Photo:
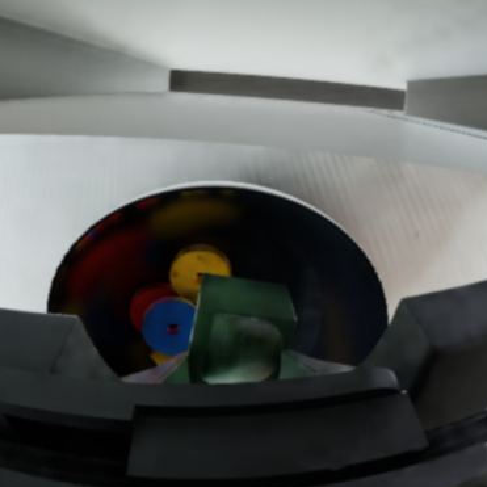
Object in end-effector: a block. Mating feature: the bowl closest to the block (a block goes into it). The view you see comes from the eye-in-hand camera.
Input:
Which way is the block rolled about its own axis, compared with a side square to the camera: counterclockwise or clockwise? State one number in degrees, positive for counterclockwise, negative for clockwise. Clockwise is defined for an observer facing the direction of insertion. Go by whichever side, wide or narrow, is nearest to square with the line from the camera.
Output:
-12
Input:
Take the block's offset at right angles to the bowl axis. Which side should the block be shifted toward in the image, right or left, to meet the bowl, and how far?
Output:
Left, 9.8 mm
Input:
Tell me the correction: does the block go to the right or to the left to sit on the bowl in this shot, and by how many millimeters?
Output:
To the left, 9.8 millimeters
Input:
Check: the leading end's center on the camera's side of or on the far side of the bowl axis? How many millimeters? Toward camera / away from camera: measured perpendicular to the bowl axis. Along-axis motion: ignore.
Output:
camera's side, 26.7 mm
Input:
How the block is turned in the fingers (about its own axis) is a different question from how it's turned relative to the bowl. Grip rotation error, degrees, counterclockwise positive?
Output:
-13°
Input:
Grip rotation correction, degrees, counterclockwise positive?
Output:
+13°
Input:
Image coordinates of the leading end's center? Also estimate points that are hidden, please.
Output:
x=237, y=314
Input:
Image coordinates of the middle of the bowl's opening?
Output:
x=214, y=356
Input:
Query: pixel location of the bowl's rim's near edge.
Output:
x=216, y=190
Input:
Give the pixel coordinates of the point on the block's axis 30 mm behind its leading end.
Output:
x=237, y=354
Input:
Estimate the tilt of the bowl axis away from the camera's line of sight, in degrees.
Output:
39 deg
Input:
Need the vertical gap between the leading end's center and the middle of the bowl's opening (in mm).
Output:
2.6 mm
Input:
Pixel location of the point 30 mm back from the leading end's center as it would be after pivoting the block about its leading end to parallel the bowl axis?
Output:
x=238, y=355
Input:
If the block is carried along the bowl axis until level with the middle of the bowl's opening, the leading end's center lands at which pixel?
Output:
x=237, y=311
